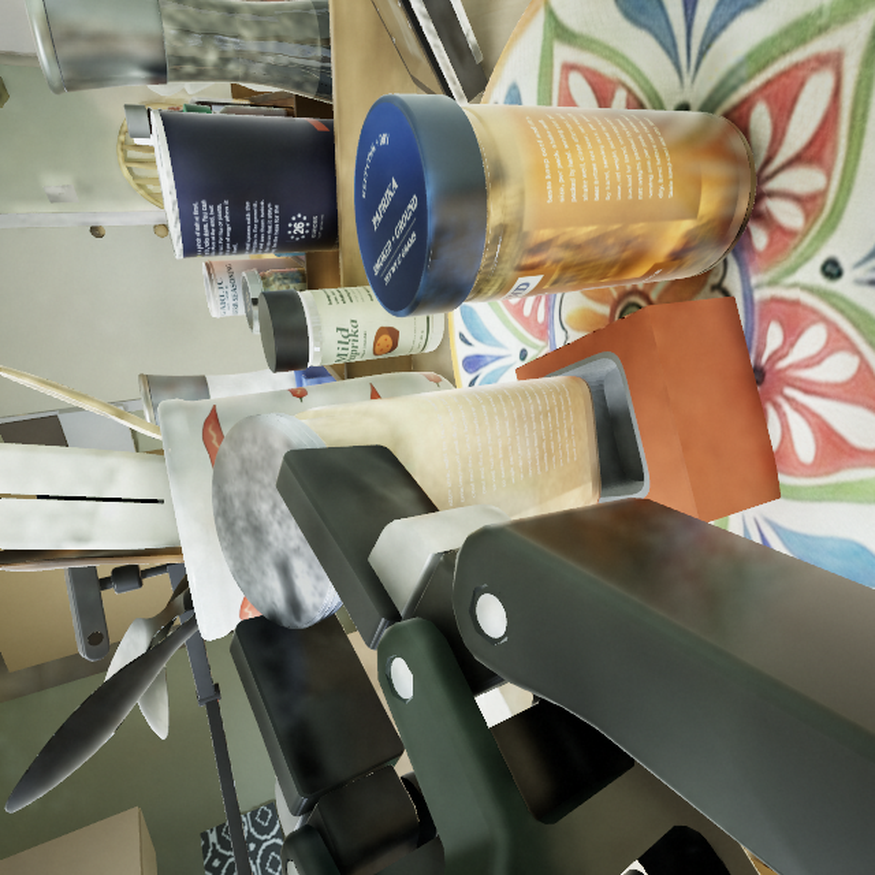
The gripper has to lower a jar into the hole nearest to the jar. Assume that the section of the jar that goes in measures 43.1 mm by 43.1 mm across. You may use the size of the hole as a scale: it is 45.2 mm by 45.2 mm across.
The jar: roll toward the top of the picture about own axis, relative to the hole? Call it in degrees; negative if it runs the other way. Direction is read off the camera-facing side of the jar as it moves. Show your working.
Across its leading end, its midline runs from [532, 379] to [545, 506]
Matched to the hole, that would run from [523, 381] to [555, 506]
So it's rolled about 10° toward the bottom of the picture
Answer: -10
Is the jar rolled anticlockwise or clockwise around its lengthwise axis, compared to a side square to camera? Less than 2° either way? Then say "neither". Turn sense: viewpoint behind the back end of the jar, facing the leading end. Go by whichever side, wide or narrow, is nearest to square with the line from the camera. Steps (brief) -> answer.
Across its leading end, its midline runs from [532, 379] to [545, 506]
Square to the camera, that would run from [520, 382] to [558, 505]
So it's rolled about 13° clockwise
Answer: Clockwise
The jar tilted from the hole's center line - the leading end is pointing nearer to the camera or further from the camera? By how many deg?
Further, 24°
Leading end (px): [539, 443]
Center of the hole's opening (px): [586, 433]
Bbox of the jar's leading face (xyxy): [481, 373, 605, 509]
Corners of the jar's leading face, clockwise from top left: [481, 385], [592, 373], [605, 509], [494, 503]
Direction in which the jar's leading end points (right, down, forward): [0.65, -0.14, 0.75]
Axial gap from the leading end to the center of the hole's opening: 19.7 mm
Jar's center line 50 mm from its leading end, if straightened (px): [400, 474]
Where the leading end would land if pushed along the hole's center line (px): [586, 433]
